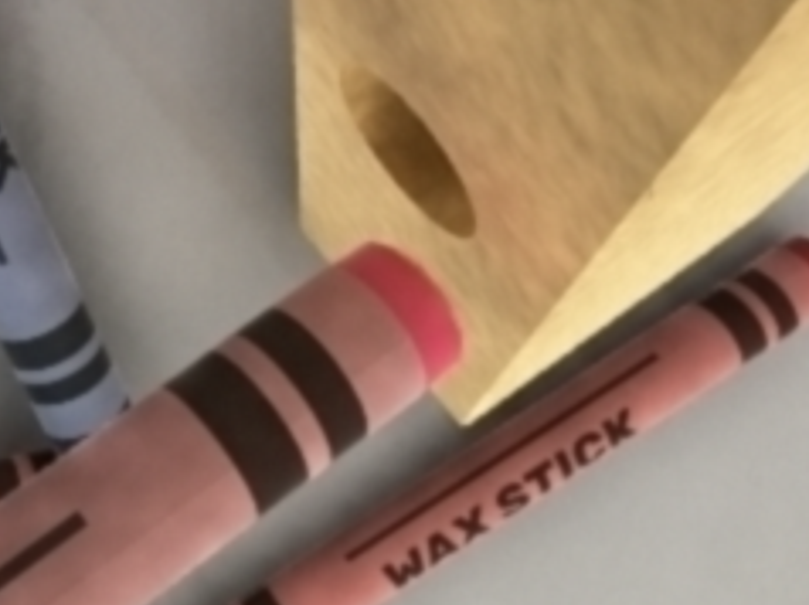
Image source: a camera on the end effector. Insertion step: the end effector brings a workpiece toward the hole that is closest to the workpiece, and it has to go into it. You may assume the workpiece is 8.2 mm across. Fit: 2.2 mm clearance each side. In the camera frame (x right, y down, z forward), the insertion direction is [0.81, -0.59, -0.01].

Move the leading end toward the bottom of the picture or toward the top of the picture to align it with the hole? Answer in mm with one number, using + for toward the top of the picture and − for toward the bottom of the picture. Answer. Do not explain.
6.9
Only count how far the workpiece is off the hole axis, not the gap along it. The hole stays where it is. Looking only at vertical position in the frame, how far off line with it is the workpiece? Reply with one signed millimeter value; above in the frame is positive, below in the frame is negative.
-6.9 mm
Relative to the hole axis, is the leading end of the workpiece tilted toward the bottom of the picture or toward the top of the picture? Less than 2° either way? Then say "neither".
neither
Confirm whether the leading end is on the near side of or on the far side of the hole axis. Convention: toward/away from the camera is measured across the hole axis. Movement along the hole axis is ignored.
Near side
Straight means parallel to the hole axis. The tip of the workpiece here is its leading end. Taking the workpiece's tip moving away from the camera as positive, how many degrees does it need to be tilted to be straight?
-11°
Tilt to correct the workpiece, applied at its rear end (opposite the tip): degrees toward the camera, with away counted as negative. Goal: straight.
-11°
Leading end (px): (414, 299)
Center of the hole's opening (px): (405, 151)
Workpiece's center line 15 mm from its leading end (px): (188, 466)
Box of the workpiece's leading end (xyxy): [362, 235, 469, 361]
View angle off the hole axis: 75°
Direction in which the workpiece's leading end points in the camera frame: [0.81, -0.56, 0.18]
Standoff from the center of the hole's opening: 6.2 mm
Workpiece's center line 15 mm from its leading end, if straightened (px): (183, 466)
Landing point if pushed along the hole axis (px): (509, 230)
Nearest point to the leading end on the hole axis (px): (319, 213)
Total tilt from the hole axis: 11°
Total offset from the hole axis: 9.6 mm
